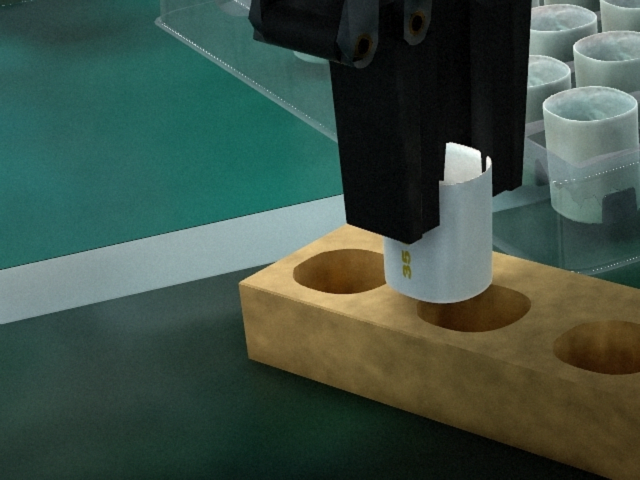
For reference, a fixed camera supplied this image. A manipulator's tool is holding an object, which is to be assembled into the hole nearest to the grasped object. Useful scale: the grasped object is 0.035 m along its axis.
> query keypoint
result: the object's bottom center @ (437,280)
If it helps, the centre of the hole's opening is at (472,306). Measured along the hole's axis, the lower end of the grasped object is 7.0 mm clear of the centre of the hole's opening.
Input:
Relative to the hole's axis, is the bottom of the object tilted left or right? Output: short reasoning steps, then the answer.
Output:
Bottom at (437,280)
10 mm back along its center line: (436,247)
If it were straight, that would be at (434,247)
The difference has a component of 2.0 px right
At about 3.69 px/mm, that's 2.0 / 3.69 = 0.5 mm
Its top leans asin(0.5 / 10) = 3° that way, so its bottom points left
Answer: left
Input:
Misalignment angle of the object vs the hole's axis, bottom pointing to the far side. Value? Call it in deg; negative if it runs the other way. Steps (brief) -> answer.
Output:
Bottom at (437,280)
10 mm back along its center line: (436,247)
If it were straight, that would be at (434,247)
The difference has a component of 0.5 px to the near side
At about 1.52 px/mm, that's 0.5 / 1.52 = 0.3 mm
Its top leans asin(0.3 / 10) = 2° that way, so its bottom points to the far side
Answer: +2
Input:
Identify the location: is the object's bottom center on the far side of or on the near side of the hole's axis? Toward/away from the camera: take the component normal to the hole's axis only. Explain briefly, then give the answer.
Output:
Bottom at (437,280), hole at (472,306)
Gap along the axis ≈ 7.0 mm
Pushed straight in, it lands at (439,303)
Its miss has a component of 5.8 px to the far side
Scale that way ≈ 1.6 px/mm
Offset = 5.8 / 1.6 = 3.6 mm
Answer: far side
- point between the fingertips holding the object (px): (435,196)
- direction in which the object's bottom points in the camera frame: [0.05, 0.90, 0.44]
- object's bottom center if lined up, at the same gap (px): (470,283)
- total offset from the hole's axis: 9.6 mm
